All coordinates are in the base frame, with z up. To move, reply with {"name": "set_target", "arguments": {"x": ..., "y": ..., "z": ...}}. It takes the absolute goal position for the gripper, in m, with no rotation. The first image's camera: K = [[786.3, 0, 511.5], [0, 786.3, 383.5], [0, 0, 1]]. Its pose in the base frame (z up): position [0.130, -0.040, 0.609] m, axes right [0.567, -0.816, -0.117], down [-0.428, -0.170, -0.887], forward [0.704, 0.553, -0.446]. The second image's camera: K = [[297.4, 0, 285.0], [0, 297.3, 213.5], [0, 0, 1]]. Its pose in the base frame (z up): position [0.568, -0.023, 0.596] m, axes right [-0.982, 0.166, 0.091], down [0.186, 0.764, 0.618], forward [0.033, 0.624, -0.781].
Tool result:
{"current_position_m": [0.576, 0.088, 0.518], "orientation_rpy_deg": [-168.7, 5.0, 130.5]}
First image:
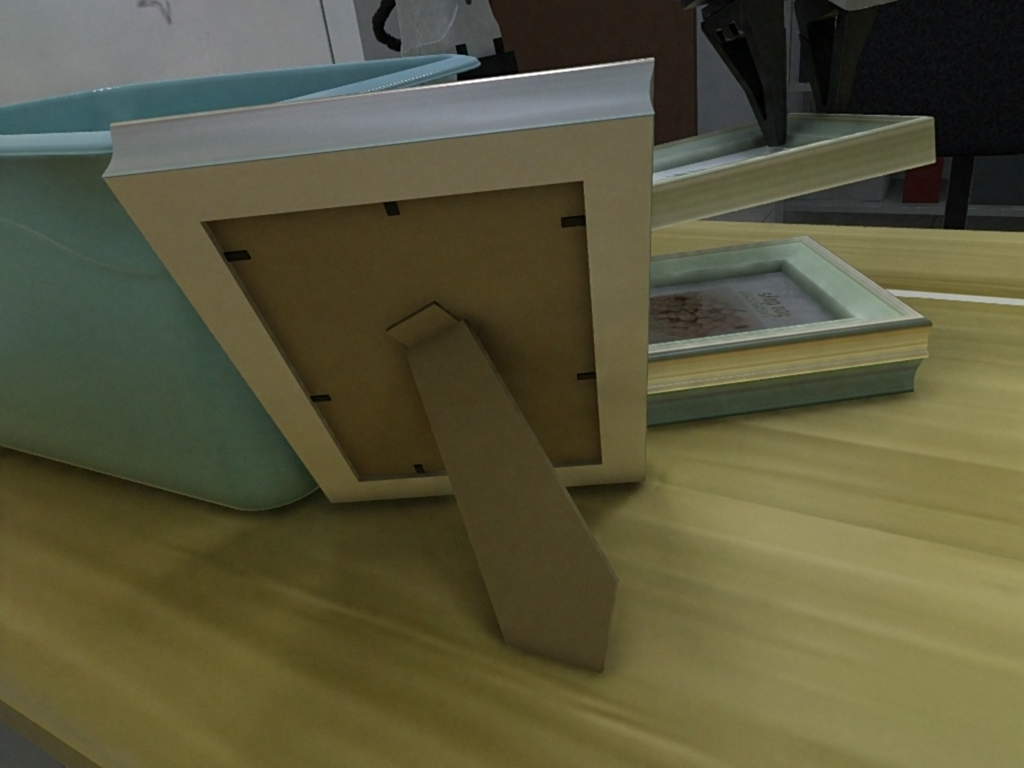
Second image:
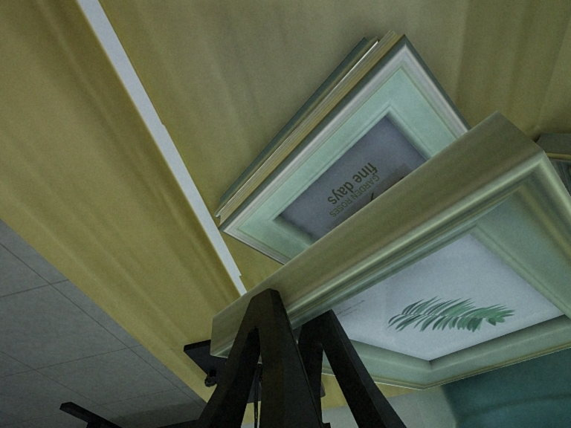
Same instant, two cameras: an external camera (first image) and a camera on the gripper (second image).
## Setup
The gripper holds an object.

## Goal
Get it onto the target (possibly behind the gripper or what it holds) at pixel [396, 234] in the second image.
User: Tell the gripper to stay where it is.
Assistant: {"name": "set_target", "arguments": {"x": 0.576, "y": 0.088, "z": 0.518}}

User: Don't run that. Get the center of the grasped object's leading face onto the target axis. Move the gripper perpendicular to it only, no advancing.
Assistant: {"name": "set_target", "arguments": {"x": 0.576, "y": 0.082, "z": 0.518}}

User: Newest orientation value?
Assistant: [-168.7, 5.0, 130.5]
